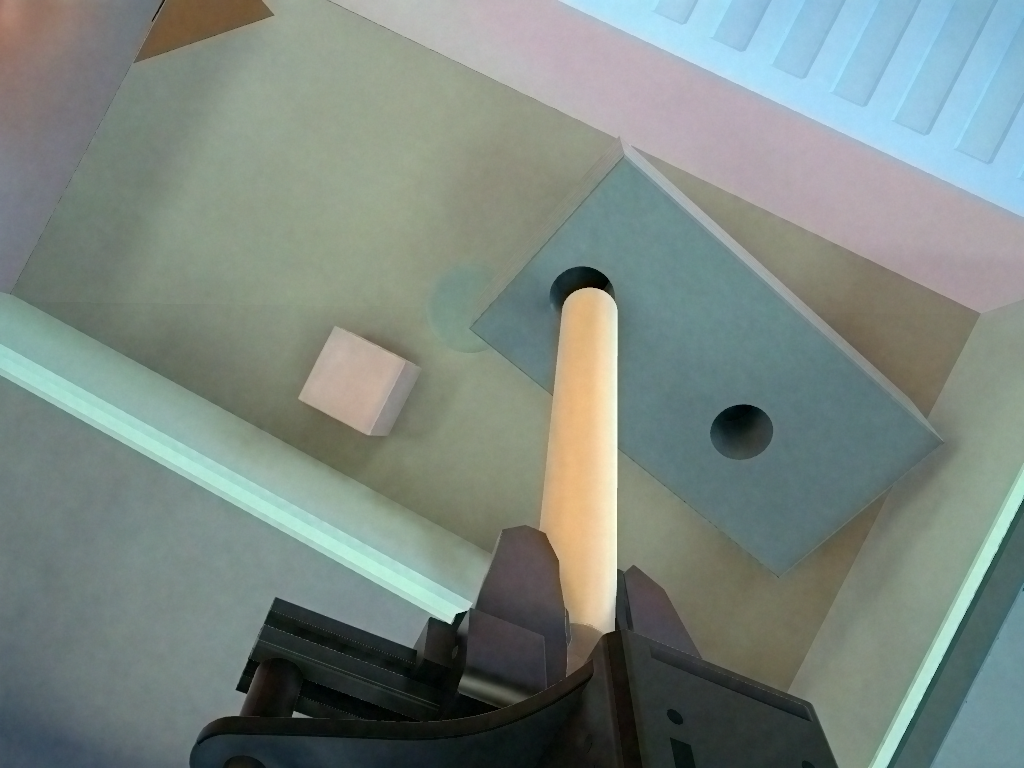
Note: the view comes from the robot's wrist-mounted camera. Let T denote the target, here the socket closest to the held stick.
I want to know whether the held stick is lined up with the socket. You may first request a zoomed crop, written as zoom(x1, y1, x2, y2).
zoom(480, 200, 700, 420)
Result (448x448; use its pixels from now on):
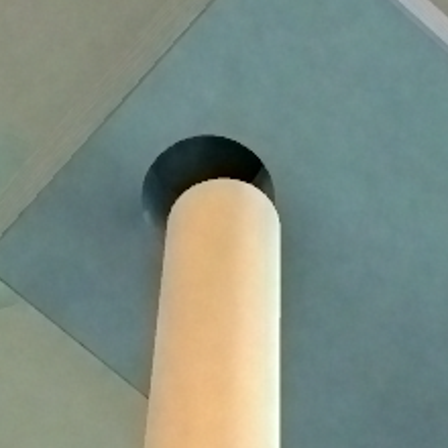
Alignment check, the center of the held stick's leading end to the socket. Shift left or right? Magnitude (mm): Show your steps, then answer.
Leading end at (223, 226), socket at (207, 199)
Gap along the axis ≈ 7.4 mm
Pushed straight in, it lands at (222, 208)
Its miss has a component of 14.4 px right
Scale that way ≈ 7.31 px/mm
Offset = 14.4 / 7.31 = 2.0 mm
Answer: 2.0 mm left
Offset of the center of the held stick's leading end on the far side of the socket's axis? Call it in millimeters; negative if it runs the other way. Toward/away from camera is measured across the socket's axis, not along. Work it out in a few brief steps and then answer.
Leading end at (223, 226), socket at (207, 199)
Gap along the axis ≈ 7.4 mm
Pushed straight in, it lands at (222, 208)
Its miss has a component of 10.1 px farther from the camera
Scale that way ≈ 6.92 px/mm
Offset = 10.1 / 6.92 = 1.5 mm
Answer: 1.5
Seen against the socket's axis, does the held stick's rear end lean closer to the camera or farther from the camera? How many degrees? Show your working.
If it were straight, the held stick would be seen about 19° from end-on
It's seen about 30° from end-on
Its rear end leans 30 - 19 = 11° farther from the camera, so its leading end points closer to the camera
Answer: 11° farther
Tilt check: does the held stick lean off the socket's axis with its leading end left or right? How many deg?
2° right
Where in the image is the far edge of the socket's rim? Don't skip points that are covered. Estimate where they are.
(210, 262)
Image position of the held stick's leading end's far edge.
(225, 274)
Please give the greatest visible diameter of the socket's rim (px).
134
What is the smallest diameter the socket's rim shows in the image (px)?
126
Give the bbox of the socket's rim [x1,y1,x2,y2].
[141, 134, 274, 262]
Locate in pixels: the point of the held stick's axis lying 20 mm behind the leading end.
(220, 305)
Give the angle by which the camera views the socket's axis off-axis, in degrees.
19
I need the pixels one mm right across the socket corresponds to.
7.3
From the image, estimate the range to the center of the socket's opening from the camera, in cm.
26.0 cm
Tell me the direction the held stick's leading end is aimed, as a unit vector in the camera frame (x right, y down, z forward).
[0.09, -0.56, 0.82]
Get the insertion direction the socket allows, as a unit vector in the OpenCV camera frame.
[0.06, -0.40, 0.91]
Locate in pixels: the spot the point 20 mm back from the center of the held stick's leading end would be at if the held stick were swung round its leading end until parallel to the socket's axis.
(226, 280)
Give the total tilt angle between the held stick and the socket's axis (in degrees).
10
